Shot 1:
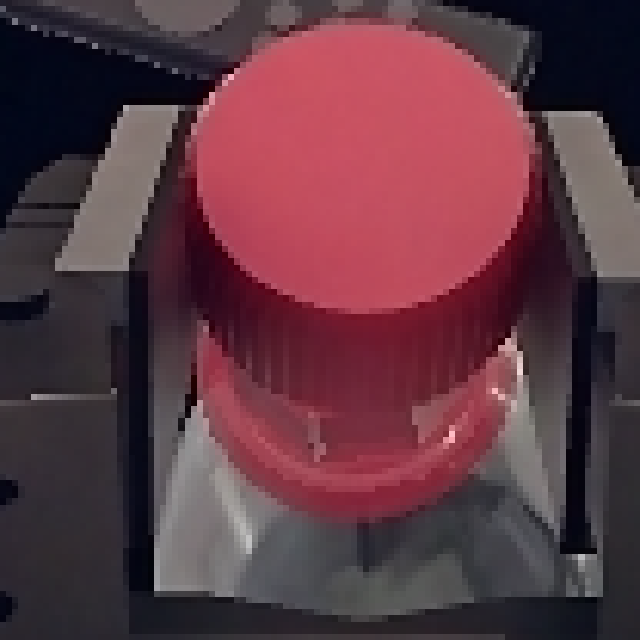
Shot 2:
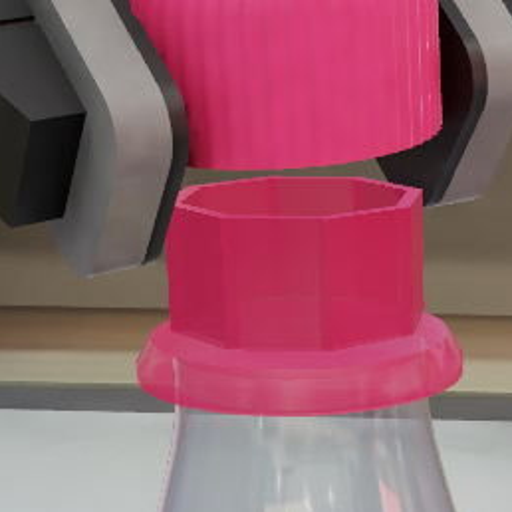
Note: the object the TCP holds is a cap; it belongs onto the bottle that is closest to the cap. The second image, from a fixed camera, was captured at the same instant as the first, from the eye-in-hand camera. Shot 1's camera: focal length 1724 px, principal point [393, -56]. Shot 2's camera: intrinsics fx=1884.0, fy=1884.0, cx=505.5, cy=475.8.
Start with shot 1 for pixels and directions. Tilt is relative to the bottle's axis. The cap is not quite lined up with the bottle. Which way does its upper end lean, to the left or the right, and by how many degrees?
To the right, 5°

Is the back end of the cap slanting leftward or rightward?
It slants rightward.

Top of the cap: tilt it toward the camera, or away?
Toward

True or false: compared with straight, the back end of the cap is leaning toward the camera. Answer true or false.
false

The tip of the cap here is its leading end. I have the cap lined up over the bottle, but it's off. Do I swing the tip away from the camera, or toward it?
Away from the camera.

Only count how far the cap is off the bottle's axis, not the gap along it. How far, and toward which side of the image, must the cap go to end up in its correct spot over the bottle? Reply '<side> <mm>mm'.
left 2mm
